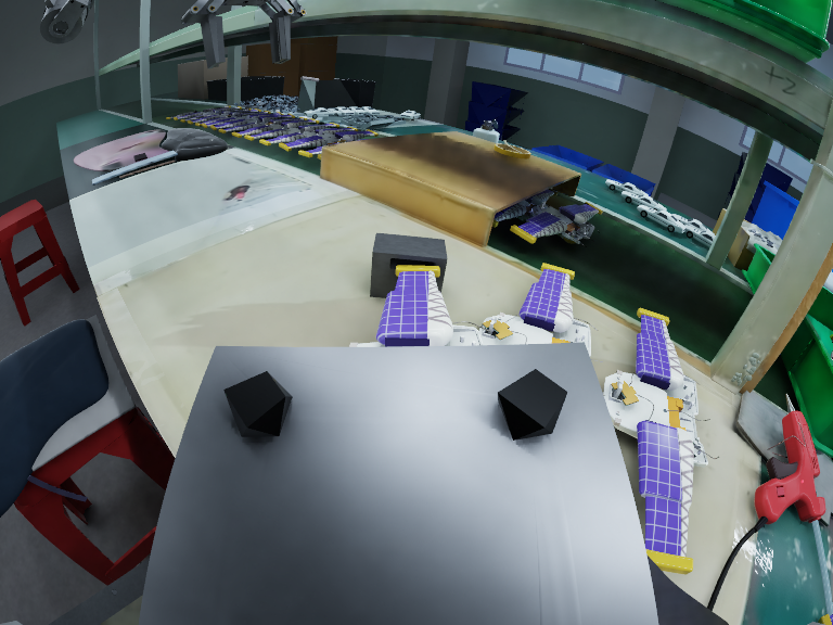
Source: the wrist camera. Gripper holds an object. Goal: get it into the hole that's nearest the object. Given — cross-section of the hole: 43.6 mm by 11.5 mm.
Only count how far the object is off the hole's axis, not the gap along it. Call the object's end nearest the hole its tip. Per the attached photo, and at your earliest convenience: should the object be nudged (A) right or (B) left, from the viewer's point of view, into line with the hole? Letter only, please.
B
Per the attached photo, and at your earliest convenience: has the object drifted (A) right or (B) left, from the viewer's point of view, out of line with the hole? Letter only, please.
A
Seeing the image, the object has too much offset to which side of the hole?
The right
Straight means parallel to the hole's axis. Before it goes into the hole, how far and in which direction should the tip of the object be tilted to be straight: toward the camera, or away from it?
7.4° toward the camera
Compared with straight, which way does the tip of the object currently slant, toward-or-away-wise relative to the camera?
Away from the camera
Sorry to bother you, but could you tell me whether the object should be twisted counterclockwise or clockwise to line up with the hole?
Clockwise
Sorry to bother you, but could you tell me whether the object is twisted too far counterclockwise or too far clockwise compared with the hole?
Counterclockwise
